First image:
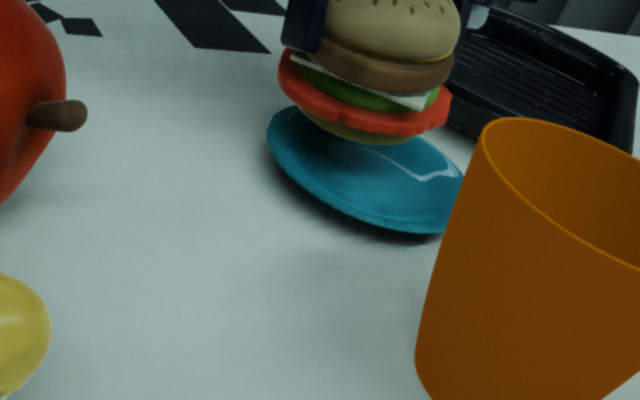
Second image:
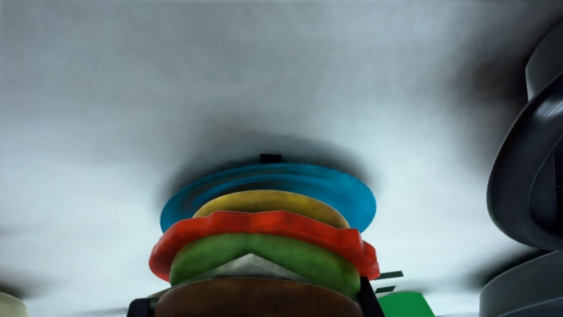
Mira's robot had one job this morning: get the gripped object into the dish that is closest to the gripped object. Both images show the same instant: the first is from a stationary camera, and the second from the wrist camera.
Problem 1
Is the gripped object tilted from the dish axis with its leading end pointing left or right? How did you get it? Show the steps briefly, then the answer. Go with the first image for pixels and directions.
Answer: Leading end at (356, 112)
50 mm back along its center line: (387, 9)
If it were straight, that would be at (398, 11)
The difference has a component of 11.3 px left
At about 2.37 px/mm, that's 11.3 / 2.37 = 4.8 mm
Its back end leans asin(4.8 / 50) = 6° that way, so its leading end points right
Final answer: Right
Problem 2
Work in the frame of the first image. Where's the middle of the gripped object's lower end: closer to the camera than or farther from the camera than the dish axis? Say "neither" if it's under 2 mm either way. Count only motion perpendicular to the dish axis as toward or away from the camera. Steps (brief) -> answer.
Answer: The first image: leading end at (356, 112), dish at (373, 160)
The second image: leading end at (270, 227), dish at (270, 227)
Let g be the gap along the axis, d the offset away from the first image's camera, and s the offset to the right in the first image
s ≈ -15.6 mm
In the first image it looks 17.2 mm out along the axis: 0.9 g + 0.44 d + 0.01 s = 17.2
In the second image it looks 0.1 mm out along the axis: 0.91 g - 0.32 d + 0.28 s = 0.1
Solving: g = 10.9 mm, d = 17.1 mm
Final answer: Farther
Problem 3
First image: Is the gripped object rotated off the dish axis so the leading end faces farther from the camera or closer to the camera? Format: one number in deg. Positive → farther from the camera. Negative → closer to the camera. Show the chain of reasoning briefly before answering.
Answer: Leading end at (356, 112)
50 mm back along its center line: (387, 9)
If it were straight, that would be at (398, 11)
The difference has a component of 1.9 px closer to the camera
At about 0.63 px/mm, that's 1.9 / 0.63 = 3.0 mm
Its back end leans asin(3.0 / 50) = 3° that way, so its leading end points farther from the camera
Final answer: 3
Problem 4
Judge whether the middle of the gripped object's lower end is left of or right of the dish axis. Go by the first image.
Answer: Left
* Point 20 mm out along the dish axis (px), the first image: (390, 122)
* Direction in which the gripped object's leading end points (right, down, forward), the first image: [-0.23, 0.80, 0.56]
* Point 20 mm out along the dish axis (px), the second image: (273, 270)
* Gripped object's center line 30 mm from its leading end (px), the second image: (265, 310)
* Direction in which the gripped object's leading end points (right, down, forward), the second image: [0.03, -0.79, 0.61]
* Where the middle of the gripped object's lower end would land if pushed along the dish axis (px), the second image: (268, 203)
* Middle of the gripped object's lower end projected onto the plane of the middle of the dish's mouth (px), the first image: (348, 132)
